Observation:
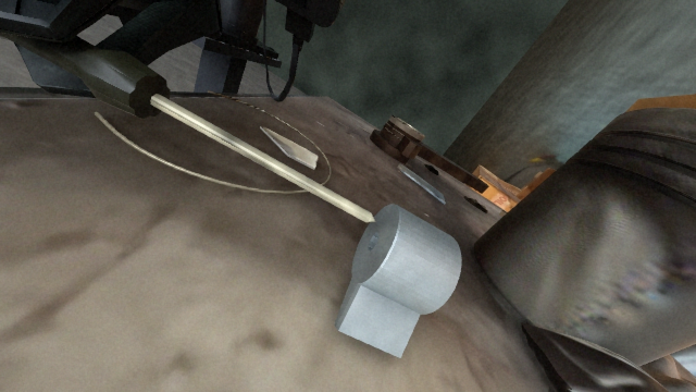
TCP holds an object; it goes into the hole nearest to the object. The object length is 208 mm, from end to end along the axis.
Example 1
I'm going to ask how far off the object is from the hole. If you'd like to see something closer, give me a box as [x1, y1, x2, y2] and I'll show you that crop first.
[320, 180, 430, 290]
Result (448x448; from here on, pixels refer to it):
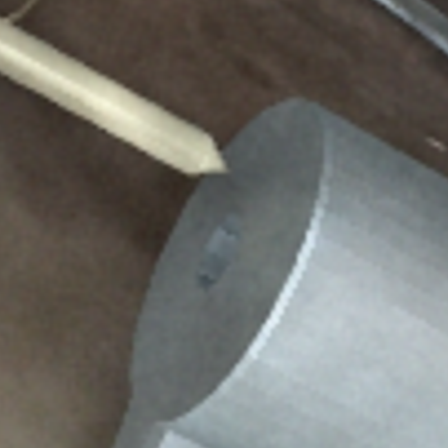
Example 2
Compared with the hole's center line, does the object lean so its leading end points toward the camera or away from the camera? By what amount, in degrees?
away, 1°
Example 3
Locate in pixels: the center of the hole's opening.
[218, 251]
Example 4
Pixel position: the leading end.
[226, 170]
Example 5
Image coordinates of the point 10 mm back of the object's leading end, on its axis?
[130, 117]
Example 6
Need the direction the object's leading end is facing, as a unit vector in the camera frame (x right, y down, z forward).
[0.86, 0.48, 0.17]
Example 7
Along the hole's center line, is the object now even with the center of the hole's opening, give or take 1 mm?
no
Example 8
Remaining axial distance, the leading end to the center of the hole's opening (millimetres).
2.8 mm
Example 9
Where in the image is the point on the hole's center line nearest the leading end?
[191, 237]
